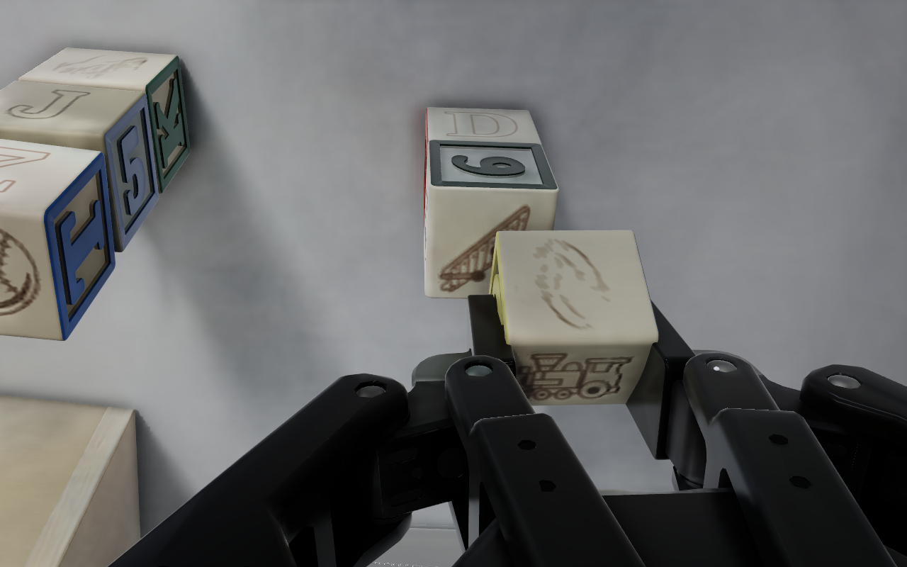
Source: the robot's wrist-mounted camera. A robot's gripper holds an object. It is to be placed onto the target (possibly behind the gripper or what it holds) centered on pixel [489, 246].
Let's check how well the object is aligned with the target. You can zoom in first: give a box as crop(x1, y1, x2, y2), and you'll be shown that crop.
crop(400, 10, 780, 390)
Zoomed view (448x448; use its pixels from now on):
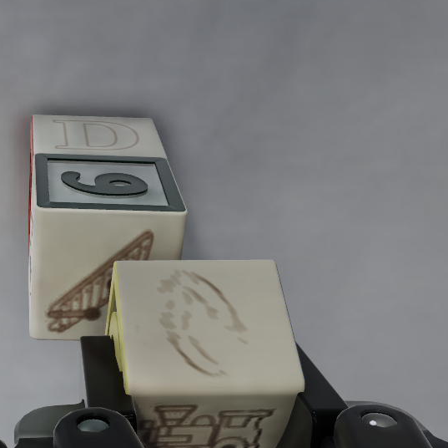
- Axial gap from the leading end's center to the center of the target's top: 7.0 mm
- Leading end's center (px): (183, 303)
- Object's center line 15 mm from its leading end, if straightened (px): (197, 345)
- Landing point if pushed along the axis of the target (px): (178, 285)
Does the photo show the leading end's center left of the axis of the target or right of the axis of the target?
Right
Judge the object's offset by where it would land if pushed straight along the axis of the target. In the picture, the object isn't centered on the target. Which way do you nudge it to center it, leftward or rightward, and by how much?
Leftward, 13.8 mm
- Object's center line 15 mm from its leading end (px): (193, 366)
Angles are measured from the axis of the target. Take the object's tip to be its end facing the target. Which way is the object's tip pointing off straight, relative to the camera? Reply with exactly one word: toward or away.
toward
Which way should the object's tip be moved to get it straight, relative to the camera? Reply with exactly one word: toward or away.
away
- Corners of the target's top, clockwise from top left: (35, 207), (189, 212), (170, 344), (29, 341)
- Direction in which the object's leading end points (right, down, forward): [-0.04, -0.80, 0.60]
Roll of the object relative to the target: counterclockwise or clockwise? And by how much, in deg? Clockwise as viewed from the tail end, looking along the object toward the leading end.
2° counterclockwise
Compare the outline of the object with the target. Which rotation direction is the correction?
Clockwise
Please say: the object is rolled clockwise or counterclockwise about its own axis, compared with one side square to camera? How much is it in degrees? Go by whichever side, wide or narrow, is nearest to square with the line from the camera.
14° clockwise
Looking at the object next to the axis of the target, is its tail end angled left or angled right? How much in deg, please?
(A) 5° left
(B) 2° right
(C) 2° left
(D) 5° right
A
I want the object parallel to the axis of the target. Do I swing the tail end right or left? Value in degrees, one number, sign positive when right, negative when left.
5
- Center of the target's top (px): (106, 279)
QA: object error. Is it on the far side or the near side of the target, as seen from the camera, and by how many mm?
Far side, 5.5 mm
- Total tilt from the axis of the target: 21°
